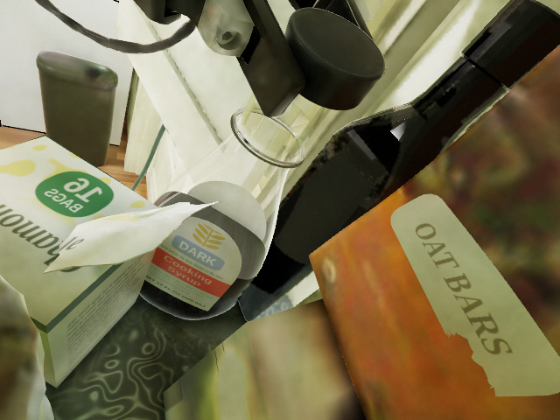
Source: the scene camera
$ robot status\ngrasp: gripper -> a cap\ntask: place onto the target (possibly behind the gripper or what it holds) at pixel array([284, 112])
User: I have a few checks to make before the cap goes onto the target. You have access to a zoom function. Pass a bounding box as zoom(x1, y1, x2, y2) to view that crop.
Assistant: zoom(210, 10, 390, 190)
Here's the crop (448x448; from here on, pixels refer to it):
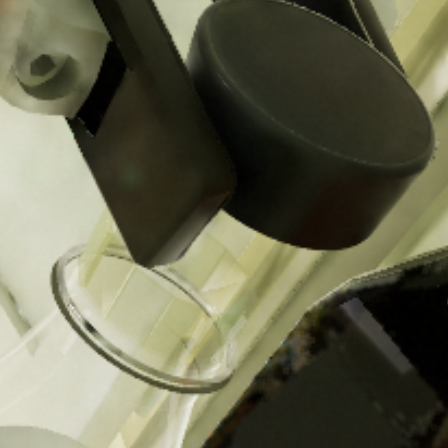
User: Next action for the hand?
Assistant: Tilt the cap's tail end 4° to the right and 13° away from the viewer, pivoting on its lower end. Move the cap 5 mm to the left and 2 mm away from the viewer. Then push it straight on.
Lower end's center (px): [276, 167]
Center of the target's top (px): [185, 256]
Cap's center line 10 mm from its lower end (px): [307, 110]
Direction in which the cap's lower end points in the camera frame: [-0.36, 0.47, 0.81]
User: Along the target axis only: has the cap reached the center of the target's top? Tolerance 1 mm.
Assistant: No
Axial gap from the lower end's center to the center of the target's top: 22 mm
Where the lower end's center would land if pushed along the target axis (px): [205, 275]
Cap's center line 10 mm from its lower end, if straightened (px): [314, 109]
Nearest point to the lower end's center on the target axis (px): [253, 146]
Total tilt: 14°
